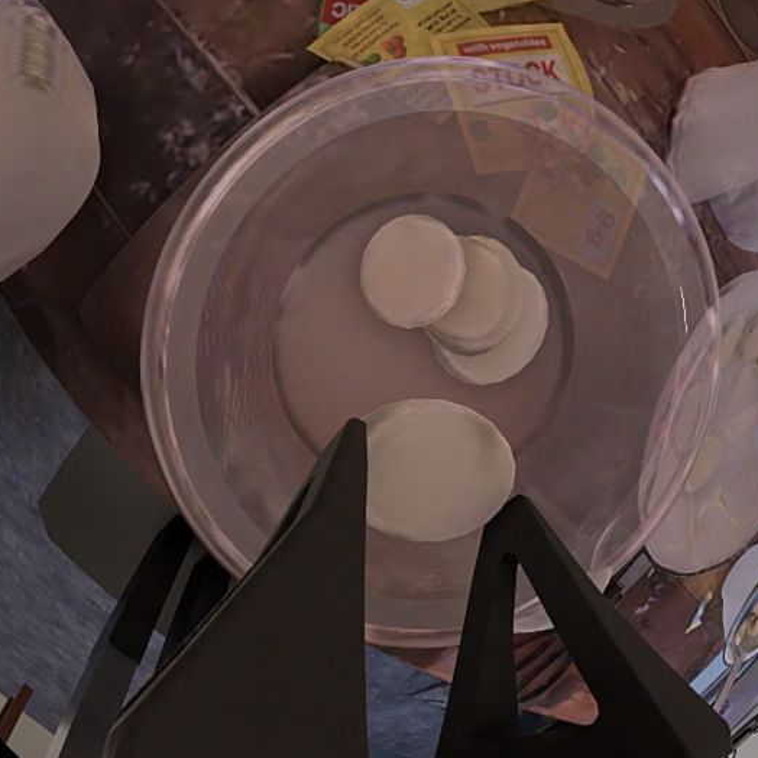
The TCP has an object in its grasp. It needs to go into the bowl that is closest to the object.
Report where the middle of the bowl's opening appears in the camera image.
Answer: (496, 393)

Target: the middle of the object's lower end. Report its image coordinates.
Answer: (426, 470)

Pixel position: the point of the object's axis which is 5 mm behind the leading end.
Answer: (430, 479)

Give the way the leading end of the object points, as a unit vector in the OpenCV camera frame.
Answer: [-0.25, -0.09, 0.96]

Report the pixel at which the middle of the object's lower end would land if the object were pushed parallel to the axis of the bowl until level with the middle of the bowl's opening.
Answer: (424, 466)

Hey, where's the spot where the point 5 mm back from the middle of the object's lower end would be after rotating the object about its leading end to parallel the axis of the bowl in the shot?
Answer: (430, 479)

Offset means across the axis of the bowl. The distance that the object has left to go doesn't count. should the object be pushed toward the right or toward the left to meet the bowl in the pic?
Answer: toward the right

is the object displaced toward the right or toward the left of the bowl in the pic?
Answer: toward the left

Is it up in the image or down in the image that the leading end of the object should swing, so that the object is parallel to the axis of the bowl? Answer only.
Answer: Down

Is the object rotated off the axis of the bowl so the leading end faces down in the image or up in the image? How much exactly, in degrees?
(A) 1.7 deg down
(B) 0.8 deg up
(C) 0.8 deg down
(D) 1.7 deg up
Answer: D

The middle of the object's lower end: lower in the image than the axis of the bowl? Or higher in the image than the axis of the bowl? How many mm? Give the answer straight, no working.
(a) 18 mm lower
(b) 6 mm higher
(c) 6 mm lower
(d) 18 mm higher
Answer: a
